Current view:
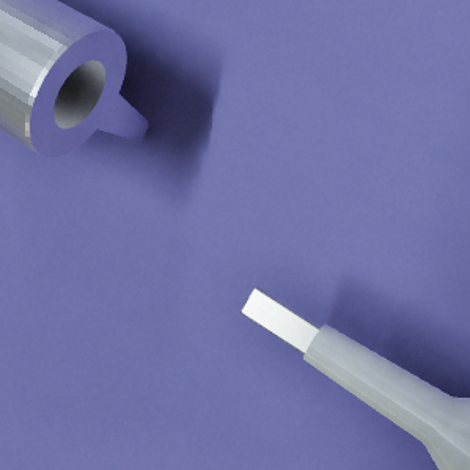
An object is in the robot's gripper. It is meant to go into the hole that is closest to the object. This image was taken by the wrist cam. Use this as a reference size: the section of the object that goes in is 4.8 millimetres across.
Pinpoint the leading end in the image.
[248, 298]
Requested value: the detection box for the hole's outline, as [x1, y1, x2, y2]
[53, 60, 105, 128]
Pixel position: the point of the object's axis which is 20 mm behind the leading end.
[421, 409]
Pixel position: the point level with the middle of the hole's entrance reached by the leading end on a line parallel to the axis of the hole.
[61, 176]
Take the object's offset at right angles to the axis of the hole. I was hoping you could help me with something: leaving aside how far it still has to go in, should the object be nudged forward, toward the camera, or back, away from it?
forward
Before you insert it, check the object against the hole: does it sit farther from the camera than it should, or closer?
Farther
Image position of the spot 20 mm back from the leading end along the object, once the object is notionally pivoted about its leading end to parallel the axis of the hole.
[422, 408]
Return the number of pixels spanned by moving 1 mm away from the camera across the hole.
5.1
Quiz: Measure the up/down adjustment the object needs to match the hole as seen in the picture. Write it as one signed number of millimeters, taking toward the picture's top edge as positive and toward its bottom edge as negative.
+8.2 mm
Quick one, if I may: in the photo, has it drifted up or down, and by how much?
Down, 8.2 mm
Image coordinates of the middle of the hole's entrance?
[80, 94]
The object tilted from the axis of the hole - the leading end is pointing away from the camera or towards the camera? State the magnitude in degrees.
away, 1°
